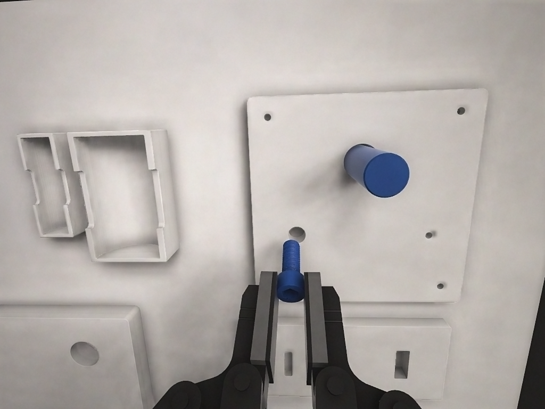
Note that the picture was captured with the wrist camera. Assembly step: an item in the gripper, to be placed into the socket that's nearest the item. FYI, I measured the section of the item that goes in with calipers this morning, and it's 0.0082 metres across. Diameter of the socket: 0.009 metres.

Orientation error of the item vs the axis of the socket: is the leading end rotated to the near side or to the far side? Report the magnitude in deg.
24° to the near side

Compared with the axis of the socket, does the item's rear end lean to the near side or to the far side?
far side

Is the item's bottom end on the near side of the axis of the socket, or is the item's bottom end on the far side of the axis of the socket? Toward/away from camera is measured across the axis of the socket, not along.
far side

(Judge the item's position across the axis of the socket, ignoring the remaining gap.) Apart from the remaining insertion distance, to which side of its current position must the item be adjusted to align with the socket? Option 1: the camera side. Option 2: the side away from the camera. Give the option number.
1
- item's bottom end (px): (291, 245)
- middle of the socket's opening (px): (296, 235)
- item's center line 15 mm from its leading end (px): (291, 269)
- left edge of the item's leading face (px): (283, 245)
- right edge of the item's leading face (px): (299, 245)
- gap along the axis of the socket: 10 mm
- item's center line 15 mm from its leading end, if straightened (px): (291, 258)
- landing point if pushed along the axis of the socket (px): (291, 238)
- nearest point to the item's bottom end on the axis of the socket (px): (297, 242)
